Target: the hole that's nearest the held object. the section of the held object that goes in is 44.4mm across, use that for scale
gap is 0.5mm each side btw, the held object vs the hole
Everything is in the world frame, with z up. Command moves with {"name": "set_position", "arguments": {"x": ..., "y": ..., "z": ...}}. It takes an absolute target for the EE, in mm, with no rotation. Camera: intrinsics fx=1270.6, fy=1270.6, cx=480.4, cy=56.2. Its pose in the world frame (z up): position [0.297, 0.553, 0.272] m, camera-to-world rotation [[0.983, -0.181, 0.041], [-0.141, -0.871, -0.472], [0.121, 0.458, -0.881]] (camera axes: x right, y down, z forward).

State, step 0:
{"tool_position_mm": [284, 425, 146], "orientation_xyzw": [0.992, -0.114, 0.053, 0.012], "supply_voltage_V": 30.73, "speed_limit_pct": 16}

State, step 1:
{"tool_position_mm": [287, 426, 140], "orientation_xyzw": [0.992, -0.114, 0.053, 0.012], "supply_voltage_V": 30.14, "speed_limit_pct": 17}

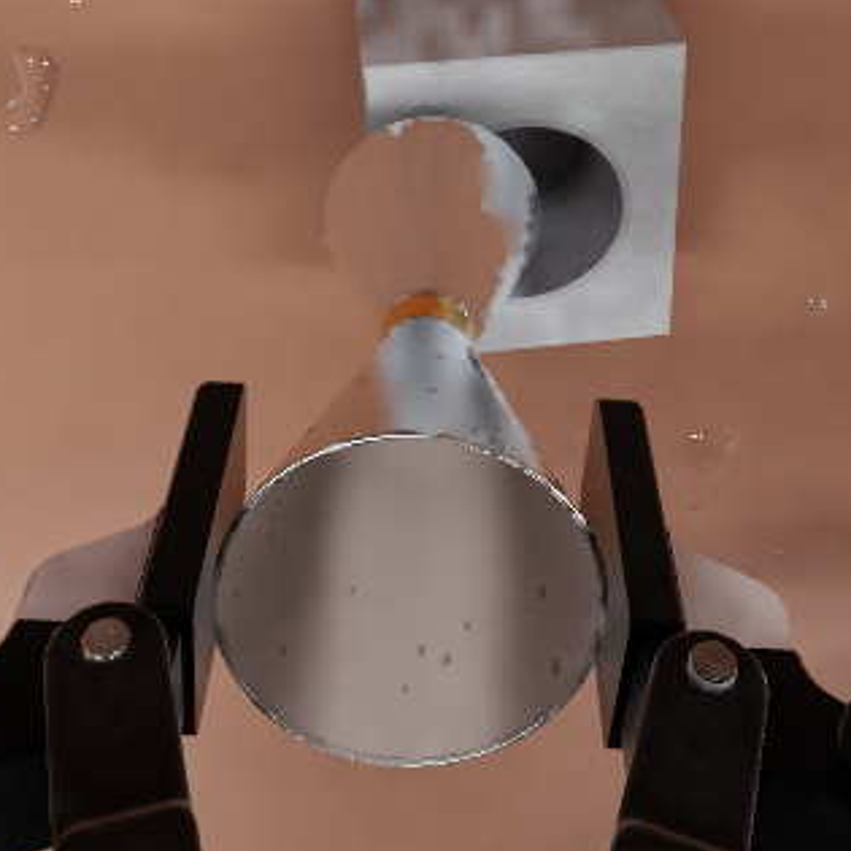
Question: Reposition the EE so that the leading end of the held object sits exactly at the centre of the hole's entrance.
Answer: {"name": "set_position", "arguments": {"x": 306, "y": 413, "z": 127}}
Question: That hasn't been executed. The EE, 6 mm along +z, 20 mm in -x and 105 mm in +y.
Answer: {"name": "set_position", "arguments": {"x": 267, "y": 531, "z": 146}}
